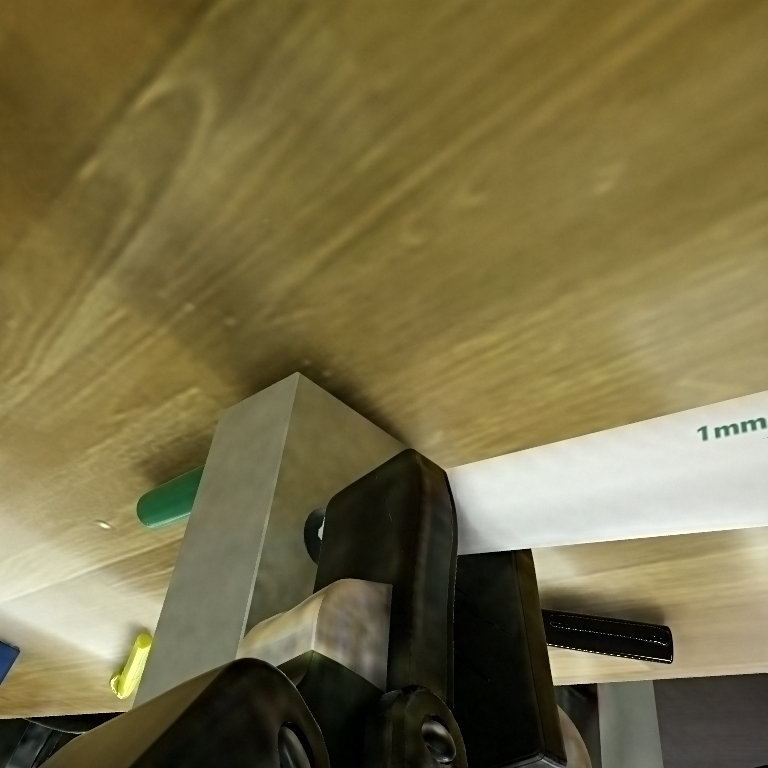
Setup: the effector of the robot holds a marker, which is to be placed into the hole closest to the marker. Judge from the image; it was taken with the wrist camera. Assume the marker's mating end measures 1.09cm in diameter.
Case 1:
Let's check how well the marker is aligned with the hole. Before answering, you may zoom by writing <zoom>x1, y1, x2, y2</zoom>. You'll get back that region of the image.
<zoom>260, 510, 380, 630</zoom>
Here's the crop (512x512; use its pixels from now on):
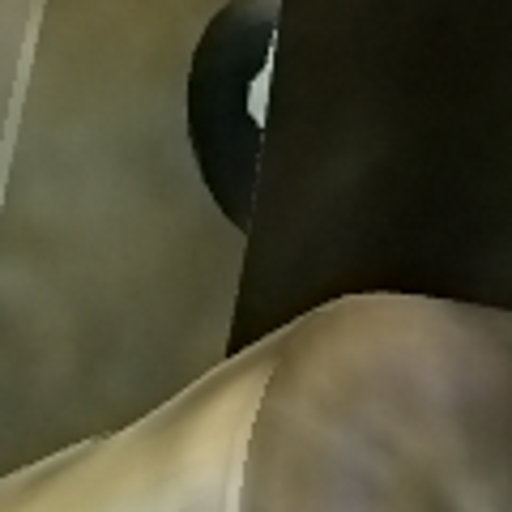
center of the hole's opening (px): [284, 119]
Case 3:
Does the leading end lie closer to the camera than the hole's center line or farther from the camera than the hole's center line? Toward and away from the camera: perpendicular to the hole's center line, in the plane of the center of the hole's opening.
closer
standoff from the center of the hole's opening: 2.4 mm
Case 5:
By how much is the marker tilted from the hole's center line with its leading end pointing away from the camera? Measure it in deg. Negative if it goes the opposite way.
8.8
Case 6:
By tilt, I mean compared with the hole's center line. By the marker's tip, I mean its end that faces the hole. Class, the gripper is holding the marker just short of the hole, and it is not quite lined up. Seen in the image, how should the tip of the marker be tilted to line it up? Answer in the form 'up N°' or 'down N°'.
down 3.8°
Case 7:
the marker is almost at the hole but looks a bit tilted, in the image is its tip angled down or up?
its tip is angled up.
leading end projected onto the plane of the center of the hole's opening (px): [227, 111]
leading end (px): [261, 101]
